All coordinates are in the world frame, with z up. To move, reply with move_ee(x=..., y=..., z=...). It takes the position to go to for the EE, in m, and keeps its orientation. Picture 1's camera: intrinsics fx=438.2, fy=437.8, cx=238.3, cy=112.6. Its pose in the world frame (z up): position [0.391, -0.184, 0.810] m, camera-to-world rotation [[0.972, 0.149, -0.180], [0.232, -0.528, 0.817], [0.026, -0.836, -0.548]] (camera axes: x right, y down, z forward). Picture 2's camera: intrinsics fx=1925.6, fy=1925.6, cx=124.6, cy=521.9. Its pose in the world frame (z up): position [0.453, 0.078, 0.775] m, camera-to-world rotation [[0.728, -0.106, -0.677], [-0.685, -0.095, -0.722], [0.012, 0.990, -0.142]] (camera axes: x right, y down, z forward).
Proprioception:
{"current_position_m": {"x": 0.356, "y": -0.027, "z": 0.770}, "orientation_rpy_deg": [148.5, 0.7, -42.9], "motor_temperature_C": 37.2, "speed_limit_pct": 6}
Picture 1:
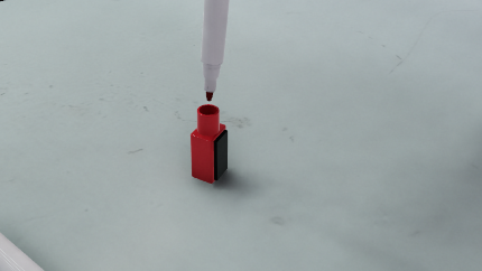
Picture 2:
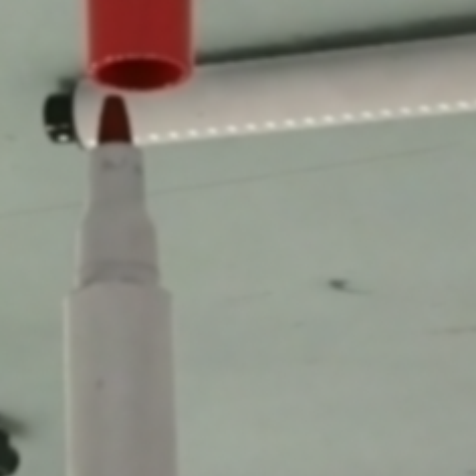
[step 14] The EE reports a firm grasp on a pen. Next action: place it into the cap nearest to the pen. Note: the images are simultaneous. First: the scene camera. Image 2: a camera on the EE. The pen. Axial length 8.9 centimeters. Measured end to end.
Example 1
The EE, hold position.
move_ee(x=0.356, y=-0.027, z=0.770)
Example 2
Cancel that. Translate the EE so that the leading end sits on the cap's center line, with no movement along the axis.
move_ee(x=0.356, y=-0.030, z=0.770)
